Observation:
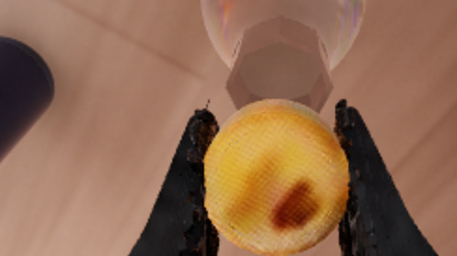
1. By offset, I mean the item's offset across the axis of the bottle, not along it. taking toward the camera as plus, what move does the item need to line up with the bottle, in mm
+15 mm
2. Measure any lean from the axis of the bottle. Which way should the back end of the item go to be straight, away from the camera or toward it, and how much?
Away from the camera, 19 degrees.
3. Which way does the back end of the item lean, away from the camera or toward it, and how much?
Toward the camera, 19 degrees.
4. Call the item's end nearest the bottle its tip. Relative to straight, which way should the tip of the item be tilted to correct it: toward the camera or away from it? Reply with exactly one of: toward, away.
toward
